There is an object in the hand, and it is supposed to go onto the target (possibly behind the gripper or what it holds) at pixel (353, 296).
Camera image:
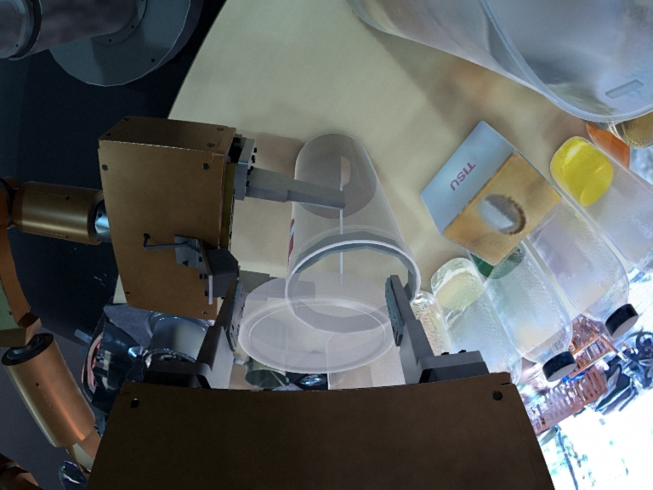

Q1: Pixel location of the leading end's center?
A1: x=316, y=320
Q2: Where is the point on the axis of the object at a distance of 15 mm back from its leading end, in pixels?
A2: x=317, y=340
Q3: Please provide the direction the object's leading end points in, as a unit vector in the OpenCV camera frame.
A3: [-0.04, -0.71, 0.70]
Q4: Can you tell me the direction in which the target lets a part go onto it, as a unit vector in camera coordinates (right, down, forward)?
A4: [-0.06, -0.64, 0.76]
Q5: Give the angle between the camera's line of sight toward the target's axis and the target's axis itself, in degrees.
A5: 49.4 degrees
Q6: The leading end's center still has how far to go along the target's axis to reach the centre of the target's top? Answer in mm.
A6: 20.8 mm
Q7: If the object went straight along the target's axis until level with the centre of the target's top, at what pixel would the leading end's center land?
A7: x=315, y=296
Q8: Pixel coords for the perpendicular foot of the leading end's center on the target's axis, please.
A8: x=357, y=320
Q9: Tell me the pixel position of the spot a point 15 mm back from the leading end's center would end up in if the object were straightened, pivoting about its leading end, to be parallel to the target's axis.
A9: x=317, y=339
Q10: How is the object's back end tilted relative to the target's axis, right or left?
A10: left
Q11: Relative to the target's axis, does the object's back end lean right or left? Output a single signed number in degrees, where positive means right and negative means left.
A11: -1.6
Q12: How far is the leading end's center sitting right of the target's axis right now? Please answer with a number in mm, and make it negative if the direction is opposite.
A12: -26.0
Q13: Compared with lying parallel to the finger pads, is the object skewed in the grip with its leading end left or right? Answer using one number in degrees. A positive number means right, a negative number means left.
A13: -0.5
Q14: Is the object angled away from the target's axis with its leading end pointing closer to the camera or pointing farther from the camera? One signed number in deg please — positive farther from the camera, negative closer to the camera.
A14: -5.4
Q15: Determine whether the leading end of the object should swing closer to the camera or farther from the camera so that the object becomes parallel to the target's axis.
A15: farther
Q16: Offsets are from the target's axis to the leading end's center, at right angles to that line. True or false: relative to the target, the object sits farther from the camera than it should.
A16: False
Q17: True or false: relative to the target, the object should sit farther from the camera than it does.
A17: True
